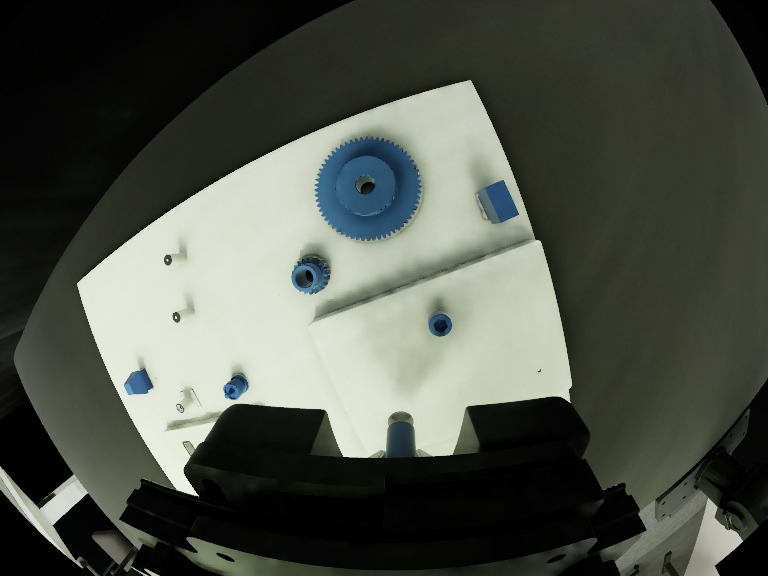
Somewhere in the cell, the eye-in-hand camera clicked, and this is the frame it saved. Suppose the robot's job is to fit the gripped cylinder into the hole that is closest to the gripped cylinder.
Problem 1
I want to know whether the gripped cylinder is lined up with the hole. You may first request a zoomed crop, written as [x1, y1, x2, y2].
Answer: [340, 380, 460, 500]
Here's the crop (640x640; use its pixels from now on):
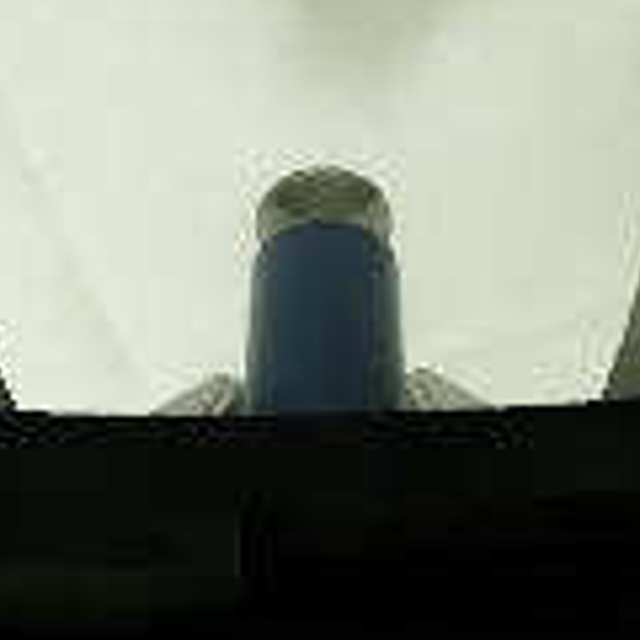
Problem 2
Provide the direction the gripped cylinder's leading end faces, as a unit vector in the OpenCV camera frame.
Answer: [0.05, -0.26, 0.96]
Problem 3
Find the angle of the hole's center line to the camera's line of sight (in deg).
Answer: 33
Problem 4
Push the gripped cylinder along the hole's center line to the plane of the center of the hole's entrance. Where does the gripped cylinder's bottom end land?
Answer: (324, 160)
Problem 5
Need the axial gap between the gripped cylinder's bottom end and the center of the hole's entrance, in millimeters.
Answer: 24.3
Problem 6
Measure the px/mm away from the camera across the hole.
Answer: 6.7
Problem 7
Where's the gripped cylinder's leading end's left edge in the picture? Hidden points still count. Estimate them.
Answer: (249, 273)
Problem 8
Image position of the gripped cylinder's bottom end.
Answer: (324, 273)
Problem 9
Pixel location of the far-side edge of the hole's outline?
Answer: (324, 280)
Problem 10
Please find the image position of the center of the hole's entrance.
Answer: (324, 225)
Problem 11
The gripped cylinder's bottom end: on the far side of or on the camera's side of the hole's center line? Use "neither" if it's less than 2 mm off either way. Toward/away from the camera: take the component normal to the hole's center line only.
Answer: Camera's side
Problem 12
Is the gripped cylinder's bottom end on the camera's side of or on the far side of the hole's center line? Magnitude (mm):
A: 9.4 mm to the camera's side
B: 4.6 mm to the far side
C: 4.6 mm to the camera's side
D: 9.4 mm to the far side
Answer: A
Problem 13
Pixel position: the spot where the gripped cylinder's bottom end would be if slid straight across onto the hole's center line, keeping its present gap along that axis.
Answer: (324, 341)
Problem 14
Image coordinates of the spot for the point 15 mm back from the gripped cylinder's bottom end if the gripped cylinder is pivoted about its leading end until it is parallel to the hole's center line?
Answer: (325, 355)
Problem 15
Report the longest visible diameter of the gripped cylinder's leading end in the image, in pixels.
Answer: 150
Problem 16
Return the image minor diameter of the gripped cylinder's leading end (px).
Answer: 108
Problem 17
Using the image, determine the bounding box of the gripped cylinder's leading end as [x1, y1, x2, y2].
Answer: [250, 217, 399, 326]
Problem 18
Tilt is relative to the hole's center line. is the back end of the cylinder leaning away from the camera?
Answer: yes
